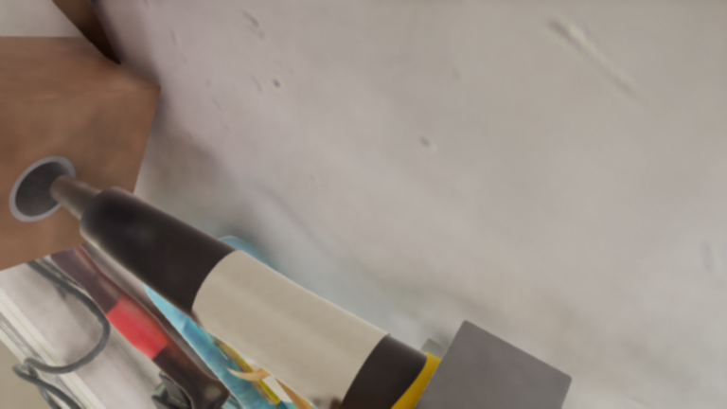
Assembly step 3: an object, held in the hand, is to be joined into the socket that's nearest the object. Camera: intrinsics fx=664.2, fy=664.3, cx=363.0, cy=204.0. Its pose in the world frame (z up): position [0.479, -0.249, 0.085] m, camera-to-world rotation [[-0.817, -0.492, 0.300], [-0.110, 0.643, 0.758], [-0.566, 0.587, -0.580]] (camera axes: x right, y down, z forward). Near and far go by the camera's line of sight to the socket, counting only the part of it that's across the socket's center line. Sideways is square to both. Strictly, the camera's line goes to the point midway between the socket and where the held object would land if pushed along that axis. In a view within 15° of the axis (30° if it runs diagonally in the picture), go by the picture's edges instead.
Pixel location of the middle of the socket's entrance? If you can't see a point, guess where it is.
[43, 189]
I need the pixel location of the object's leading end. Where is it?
[60, 186]
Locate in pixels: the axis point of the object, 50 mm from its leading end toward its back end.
[239, 299]
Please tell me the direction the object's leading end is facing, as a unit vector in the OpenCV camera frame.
[-0.84, -0.46, 0.27]
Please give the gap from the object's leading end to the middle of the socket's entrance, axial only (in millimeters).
5 mm
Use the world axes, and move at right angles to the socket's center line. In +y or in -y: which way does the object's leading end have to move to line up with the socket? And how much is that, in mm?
+y, 3 mm
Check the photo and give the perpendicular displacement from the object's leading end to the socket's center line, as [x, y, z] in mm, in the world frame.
[0.0, 3.1, 1.6]
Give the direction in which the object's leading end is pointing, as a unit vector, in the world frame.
[1.00, 0.00, 0.05]
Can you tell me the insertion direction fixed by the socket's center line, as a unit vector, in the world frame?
[1.00, 0.00, 0.00]
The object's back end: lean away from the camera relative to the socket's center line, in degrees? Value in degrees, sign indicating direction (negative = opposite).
1
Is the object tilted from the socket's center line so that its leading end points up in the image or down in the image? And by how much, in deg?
down, 3 degrees
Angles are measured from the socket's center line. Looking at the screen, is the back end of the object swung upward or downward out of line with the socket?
upward
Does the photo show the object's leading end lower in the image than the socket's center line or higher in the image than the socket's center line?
higher
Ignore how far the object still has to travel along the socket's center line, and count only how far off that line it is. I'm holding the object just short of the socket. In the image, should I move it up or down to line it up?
down
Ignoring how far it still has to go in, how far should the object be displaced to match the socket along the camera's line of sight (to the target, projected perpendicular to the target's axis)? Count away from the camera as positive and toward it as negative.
+2 mm
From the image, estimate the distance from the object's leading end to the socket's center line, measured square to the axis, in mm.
3 mm
